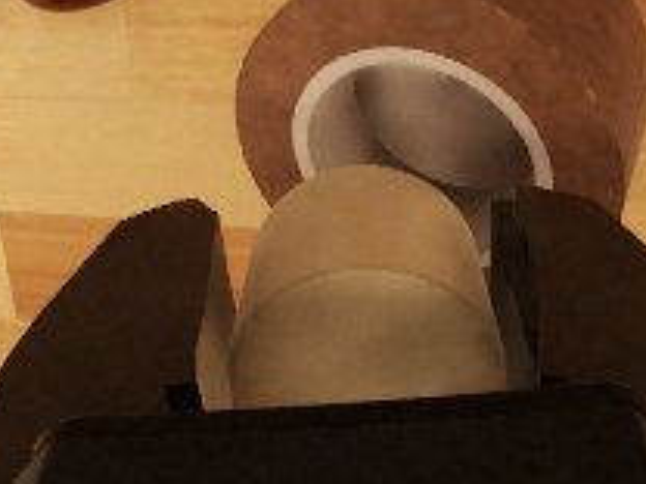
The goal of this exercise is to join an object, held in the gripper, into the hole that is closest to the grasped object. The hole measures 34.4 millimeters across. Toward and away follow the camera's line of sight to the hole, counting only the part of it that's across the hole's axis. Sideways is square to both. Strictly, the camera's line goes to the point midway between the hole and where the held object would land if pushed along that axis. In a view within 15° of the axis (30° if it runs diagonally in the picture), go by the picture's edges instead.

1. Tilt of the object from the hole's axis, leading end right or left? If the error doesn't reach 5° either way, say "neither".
left

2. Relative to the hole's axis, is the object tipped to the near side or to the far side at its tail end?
near side

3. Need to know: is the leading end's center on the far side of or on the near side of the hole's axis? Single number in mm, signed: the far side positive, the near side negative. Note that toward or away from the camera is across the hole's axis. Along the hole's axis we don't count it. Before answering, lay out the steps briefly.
Leading end at (364, 270), hole at (418, 167)
Gap along the axis ≈ 21.3 mm
Pushed straight in, it lands at (419, 170)
Its miss has a component of 2.4 px to the far side
Scale that way ≈ 5.18 px/mm
Offset = 2.4 / 5.18 = 0.5 mm
Answer: 0.5

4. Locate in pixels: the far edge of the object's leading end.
(326, 362)

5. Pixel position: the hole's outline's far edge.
(378, 239)

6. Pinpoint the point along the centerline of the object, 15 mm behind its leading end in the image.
(365, 326)

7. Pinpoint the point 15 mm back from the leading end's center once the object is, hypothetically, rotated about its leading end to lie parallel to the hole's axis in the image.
(317, 354)

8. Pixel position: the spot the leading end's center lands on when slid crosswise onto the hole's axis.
(362, 266)

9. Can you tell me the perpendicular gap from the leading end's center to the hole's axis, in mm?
0.6
